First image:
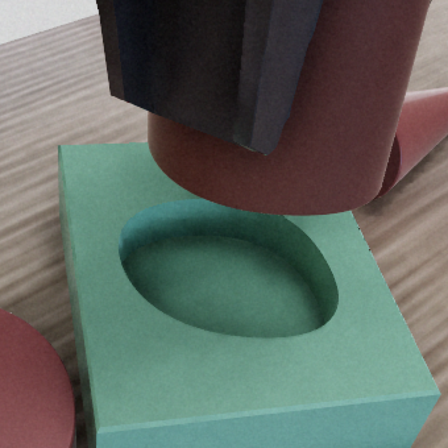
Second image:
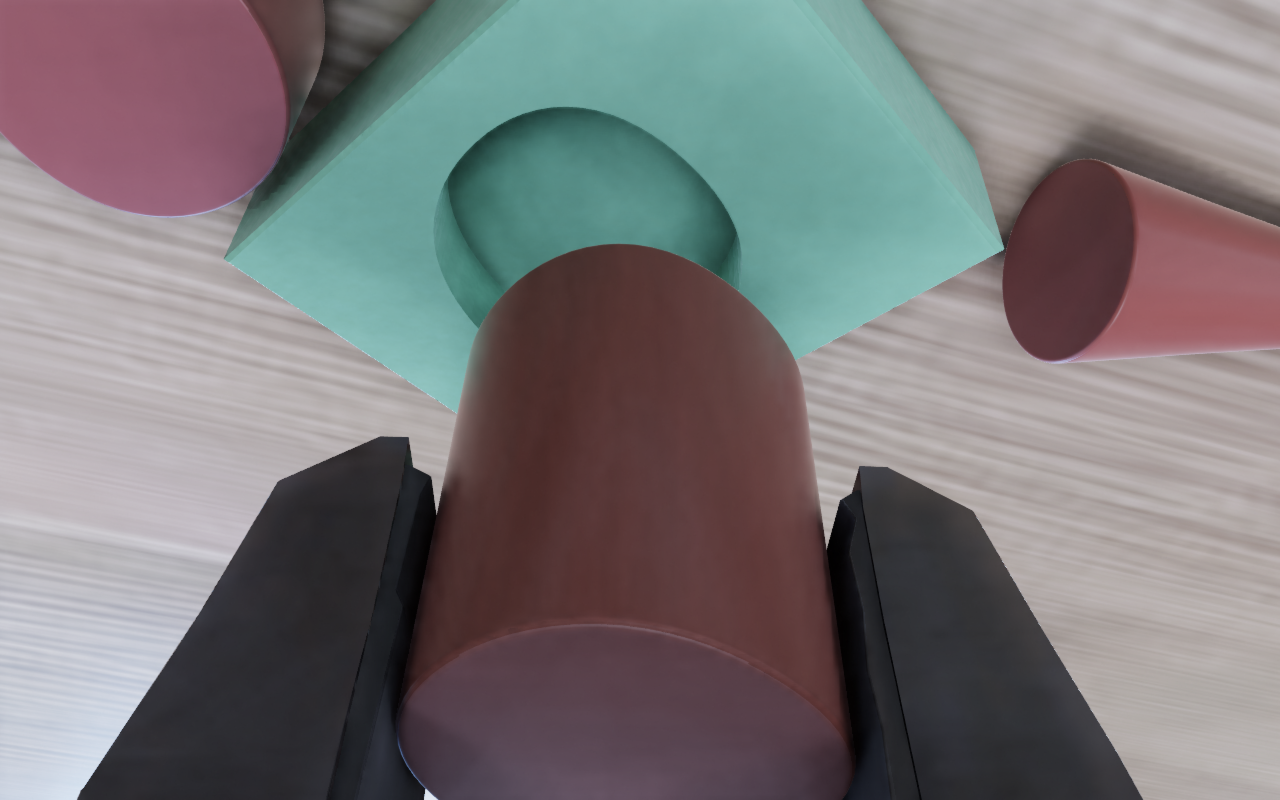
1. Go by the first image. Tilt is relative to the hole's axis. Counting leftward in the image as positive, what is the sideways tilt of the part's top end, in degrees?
3°

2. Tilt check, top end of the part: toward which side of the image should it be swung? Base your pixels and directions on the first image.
Right

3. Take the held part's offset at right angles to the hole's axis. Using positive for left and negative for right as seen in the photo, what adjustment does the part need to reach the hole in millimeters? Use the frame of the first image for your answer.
+2.2 mm

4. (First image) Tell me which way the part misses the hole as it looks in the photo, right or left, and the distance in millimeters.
Right, 2.2 millimeters

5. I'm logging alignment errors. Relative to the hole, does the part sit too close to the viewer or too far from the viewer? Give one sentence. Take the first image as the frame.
It sits too far from the viewer.
